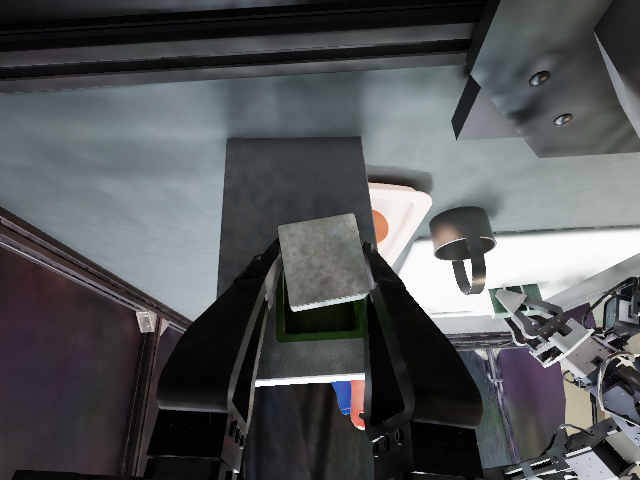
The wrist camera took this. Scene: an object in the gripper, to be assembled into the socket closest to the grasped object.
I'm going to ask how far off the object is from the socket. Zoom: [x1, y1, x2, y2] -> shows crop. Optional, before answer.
[230, 170, 420, 360]
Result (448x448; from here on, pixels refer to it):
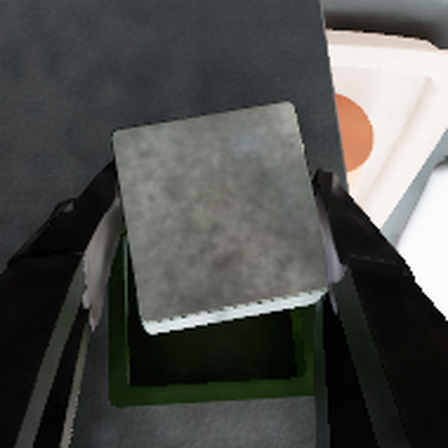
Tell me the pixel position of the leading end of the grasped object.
(215, 230)
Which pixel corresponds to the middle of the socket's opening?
(211, 291)
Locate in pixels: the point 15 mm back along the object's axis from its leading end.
(218, 215)
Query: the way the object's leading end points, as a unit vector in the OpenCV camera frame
[-0.03, 0.28, 0.96]
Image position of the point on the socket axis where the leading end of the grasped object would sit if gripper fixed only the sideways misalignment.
(213, 279)
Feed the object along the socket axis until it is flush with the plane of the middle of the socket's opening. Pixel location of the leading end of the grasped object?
(213, 245)
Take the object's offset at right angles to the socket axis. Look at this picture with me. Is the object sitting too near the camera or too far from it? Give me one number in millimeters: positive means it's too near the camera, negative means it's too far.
-11 mm
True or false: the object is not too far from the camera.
False
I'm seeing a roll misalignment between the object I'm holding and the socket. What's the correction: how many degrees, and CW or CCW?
7° CW
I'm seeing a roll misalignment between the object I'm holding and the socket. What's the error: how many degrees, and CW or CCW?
7° CCW
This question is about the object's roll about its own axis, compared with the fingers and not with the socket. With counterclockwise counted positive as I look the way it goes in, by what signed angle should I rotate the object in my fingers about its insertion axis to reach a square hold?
-14°
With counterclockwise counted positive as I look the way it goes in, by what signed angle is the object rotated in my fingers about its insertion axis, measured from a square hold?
14°
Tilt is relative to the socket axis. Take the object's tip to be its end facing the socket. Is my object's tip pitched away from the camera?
Yes.
